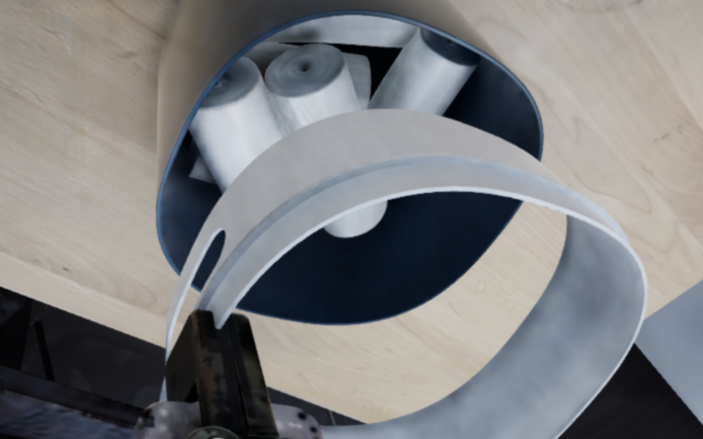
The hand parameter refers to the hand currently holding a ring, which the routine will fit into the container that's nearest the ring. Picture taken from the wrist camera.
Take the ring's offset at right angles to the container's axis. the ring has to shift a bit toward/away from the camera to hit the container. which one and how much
toward, 6.9 mm
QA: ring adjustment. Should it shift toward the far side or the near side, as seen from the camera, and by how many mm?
Near side, 6.9 mm
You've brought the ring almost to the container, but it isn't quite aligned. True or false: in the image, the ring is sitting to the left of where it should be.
True
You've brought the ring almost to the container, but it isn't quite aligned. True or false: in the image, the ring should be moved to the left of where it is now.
False
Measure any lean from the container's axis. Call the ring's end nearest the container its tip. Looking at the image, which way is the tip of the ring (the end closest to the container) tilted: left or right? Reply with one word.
left
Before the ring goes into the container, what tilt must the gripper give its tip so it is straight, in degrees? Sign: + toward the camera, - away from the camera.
+4°
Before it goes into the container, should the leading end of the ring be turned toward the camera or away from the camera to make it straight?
toward
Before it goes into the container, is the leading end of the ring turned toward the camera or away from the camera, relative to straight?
away
